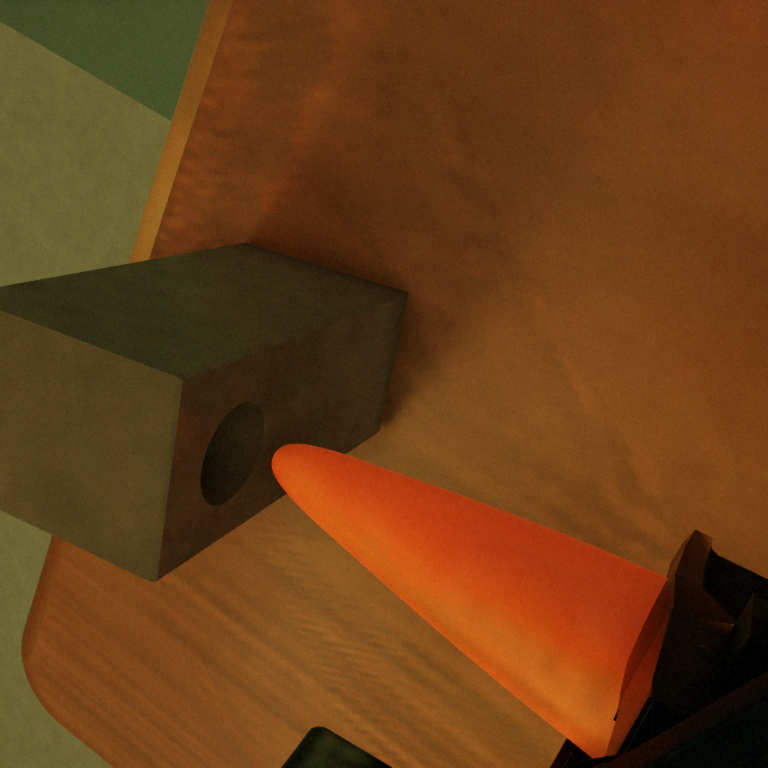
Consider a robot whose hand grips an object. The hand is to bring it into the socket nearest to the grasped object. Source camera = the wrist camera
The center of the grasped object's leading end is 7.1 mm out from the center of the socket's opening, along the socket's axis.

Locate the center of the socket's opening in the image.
(233, 453)

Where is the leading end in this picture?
(275, 454)

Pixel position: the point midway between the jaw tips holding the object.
(710, 672)

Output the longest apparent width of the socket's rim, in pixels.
112 px

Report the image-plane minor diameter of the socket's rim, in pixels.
50 px

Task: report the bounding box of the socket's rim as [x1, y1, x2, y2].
[200, 400, 264, 505]

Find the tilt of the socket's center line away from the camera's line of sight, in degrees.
63°

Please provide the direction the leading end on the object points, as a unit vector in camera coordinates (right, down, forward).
[-0.83, -0.45, 0.33]

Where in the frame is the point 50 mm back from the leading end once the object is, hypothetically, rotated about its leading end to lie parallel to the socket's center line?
(564, 568)

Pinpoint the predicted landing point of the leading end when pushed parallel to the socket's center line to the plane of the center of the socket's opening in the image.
(239, 440)

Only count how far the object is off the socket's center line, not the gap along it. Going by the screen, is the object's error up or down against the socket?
The error is up on the screen.

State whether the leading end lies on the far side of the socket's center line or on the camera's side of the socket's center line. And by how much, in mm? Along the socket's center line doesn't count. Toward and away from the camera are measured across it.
0 mm

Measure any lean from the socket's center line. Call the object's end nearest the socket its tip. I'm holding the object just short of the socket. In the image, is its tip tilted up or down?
Up

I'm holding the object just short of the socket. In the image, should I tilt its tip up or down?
Down
